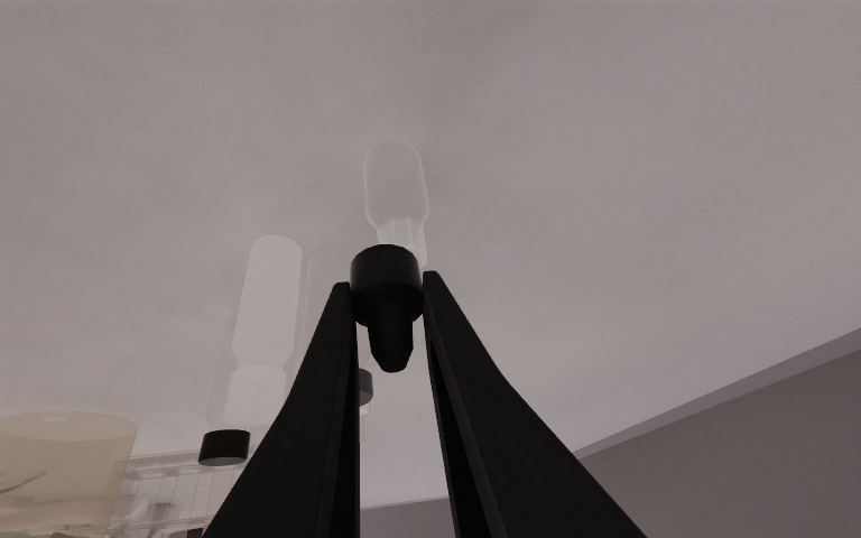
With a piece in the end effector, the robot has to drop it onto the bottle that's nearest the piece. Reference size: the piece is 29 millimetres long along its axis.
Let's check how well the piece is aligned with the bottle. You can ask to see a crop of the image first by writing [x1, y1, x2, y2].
[270, 200, 490, 420]
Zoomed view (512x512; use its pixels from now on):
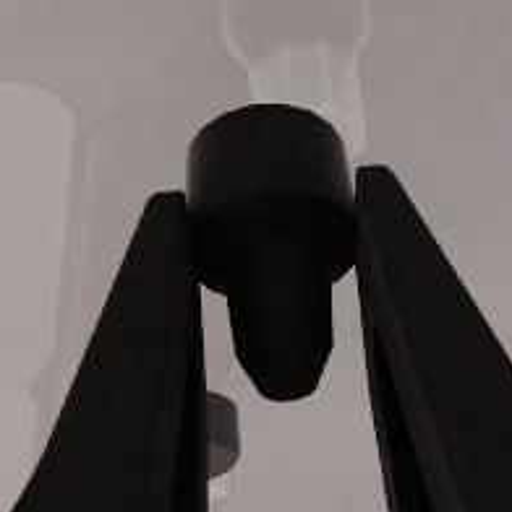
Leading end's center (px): [266, 162]
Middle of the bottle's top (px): [309, 142]
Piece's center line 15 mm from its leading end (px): [274, 265]
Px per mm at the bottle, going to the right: 8.3
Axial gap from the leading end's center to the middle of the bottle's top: 4.3 mm
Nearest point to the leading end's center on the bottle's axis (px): [313, 170]
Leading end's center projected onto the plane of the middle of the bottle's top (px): [264, 133]
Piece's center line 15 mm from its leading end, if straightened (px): [275, 277]
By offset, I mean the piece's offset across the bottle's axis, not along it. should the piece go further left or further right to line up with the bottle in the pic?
further right
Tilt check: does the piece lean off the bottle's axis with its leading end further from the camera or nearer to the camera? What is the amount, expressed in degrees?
Further, 9 deg
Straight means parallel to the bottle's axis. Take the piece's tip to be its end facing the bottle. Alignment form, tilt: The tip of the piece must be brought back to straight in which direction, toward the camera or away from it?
The tip must be brought back 9° toward the camera.
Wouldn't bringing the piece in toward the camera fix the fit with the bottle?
No
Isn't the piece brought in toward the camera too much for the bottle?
Yes
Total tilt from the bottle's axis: 9 deg
